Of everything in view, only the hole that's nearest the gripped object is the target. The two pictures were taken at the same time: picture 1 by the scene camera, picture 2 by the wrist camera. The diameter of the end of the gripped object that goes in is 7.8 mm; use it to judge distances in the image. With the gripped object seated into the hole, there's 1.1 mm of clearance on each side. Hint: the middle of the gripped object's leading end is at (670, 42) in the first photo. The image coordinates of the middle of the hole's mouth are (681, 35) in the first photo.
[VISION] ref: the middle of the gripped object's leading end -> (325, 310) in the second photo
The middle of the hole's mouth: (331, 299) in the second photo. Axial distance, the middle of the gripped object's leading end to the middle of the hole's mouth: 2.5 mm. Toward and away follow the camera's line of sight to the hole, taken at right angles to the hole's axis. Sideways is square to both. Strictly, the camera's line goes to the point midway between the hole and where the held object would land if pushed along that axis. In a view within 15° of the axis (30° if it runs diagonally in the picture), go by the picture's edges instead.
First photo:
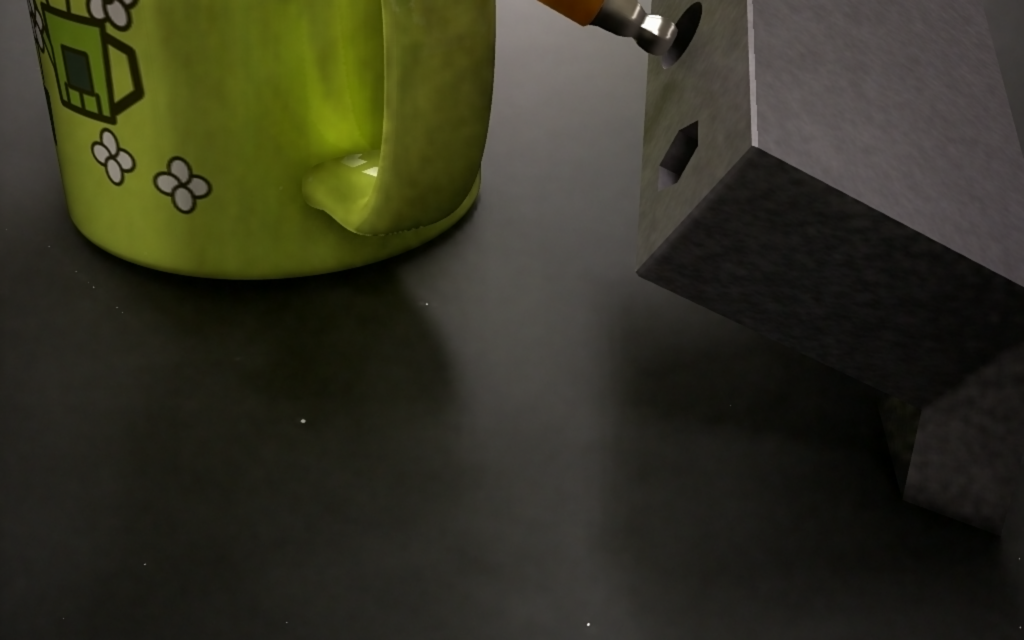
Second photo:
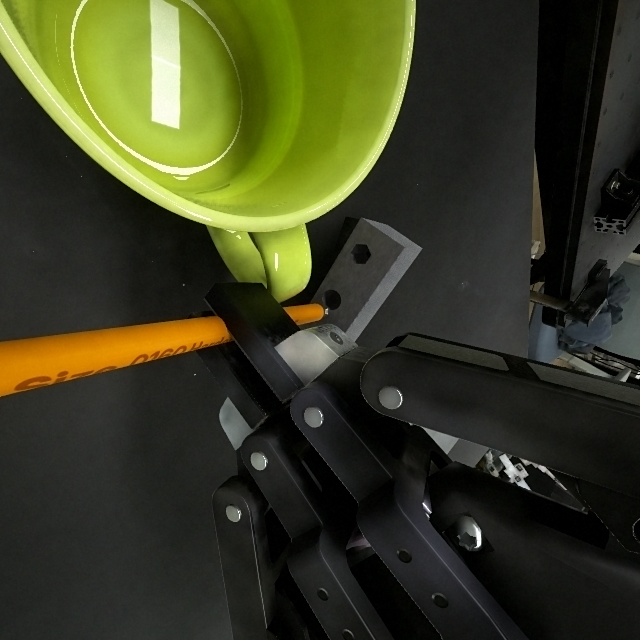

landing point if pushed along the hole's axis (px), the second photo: (328, 309)
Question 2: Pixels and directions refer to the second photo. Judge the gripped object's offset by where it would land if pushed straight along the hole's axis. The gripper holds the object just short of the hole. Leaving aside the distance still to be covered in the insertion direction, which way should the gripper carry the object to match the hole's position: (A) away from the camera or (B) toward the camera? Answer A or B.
B
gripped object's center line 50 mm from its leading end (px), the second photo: (265, 321)
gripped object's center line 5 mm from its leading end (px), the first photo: (638, 24)
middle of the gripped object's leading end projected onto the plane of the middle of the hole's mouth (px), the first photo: (685, 51)
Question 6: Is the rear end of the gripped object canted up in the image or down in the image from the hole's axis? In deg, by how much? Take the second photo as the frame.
up, 4 degrees
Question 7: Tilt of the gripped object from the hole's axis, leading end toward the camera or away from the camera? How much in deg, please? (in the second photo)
away, 3 degrees
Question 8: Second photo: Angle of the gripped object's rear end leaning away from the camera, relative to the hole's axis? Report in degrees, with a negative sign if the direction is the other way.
-3
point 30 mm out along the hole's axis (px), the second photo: (300, 310)
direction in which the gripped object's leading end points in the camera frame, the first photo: [0.87, 0.44, 0.20]
